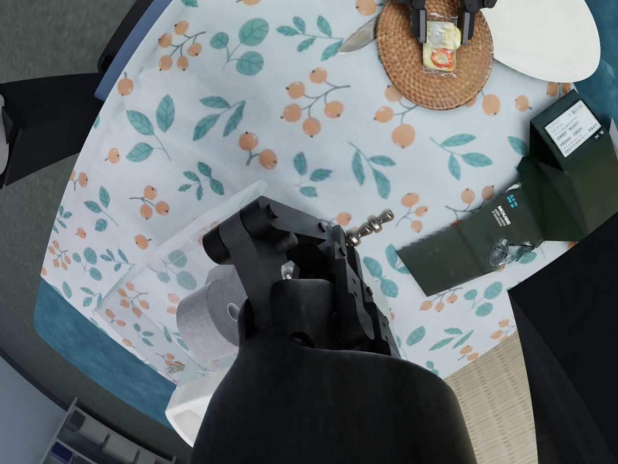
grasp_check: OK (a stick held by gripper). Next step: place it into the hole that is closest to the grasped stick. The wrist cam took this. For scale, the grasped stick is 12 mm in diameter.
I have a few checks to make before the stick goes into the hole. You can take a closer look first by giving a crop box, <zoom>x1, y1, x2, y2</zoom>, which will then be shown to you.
<zoom>200, 250, 310, 360</zoom>
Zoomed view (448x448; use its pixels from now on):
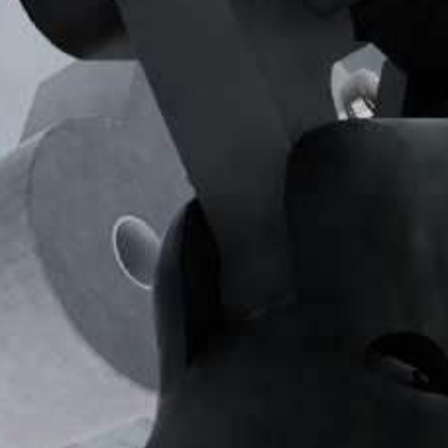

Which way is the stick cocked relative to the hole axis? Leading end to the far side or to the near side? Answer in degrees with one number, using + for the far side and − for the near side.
-7

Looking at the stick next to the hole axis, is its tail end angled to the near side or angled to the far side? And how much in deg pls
far side, 7 degrees

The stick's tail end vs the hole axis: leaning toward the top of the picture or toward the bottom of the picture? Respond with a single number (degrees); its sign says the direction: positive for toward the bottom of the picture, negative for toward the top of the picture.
-4

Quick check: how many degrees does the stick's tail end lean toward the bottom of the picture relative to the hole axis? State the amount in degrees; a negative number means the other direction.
-4

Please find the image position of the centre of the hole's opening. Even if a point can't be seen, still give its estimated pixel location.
(140, 252)

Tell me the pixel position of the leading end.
(356, 115)

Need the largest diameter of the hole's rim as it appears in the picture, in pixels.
72 px

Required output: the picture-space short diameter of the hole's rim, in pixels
41 px

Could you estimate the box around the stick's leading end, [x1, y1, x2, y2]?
[334, 83, 377, 147]

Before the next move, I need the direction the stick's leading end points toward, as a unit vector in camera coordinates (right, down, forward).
[-0.83, 0.54, 0.15]

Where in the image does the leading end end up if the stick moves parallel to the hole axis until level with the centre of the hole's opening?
(128, 232)
